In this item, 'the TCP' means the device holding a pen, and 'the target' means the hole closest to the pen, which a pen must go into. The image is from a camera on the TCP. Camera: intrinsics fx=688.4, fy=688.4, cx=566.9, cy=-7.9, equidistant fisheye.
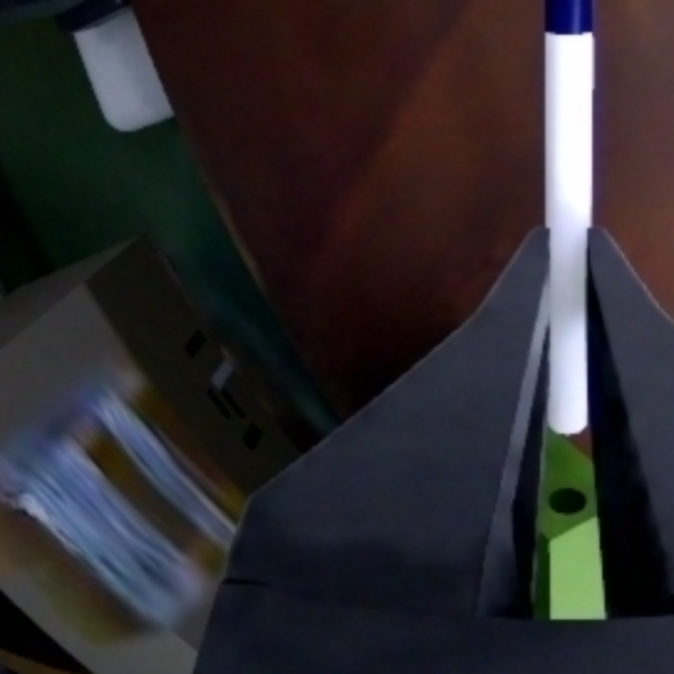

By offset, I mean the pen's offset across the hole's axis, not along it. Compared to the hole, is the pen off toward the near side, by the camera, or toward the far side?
Toward the near side, 1.6 mm.
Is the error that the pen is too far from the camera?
No
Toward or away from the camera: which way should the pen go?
Away from the camera
